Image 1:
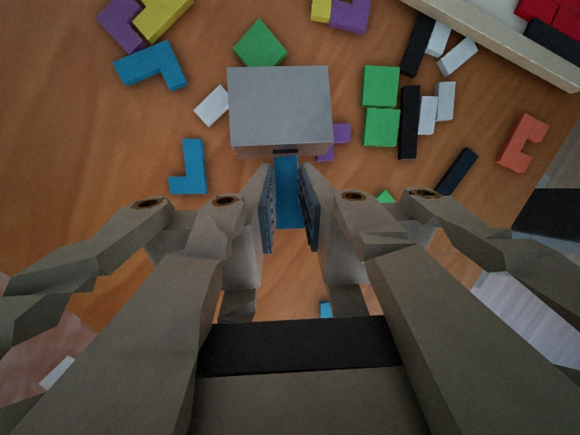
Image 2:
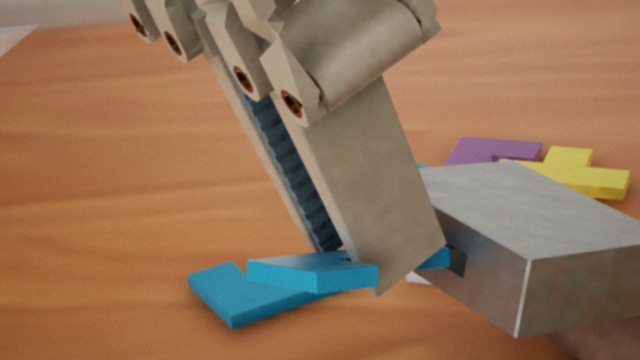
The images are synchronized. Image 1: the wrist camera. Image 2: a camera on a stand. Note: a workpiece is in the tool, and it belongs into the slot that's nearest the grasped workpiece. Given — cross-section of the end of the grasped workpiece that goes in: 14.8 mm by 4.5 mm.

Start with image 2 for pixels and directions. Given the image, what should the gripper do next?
Turn the workpiece 17° clockwise, as seen from its back end. Then slide it straight in.

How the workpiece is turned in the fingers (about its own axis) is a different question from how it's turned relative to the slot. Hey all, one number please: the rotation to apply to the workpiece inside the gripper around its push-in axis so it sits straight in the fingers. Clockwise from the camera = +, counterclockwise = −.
16°

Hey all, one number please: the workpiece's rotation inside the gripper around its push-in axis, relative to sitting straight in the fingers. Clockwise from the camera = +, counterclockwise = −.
-16°
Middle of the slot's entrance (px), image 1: (285, 151)
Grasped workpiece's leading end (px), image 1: (285, 157)
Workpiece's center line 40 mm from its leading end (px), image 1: (288, 221)
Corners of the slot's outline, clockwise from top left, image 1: (272, 149), (299, 148), (298, 152), (273, 153)
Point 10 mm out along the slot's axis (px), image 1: (286, 167)
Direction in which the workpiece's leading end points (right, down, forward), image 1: [-0.04, -1.00, 0.05]
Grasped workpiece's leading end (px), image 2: (430, 254)
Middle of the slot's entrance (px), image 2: (443, 253)
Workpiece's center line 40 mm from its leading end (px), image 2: (282, 270)
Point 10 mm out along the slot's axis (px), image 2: (410, 258)
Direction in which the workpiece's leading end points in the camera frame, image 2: [0.85, -0.06, 0.52]
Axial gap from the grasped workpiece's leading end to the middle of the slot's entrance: 4 mm
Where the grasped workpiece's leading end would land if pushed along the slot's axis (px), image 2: (443, 252)
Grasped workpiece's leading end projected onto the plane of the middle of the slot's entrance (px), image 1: (285, 151)
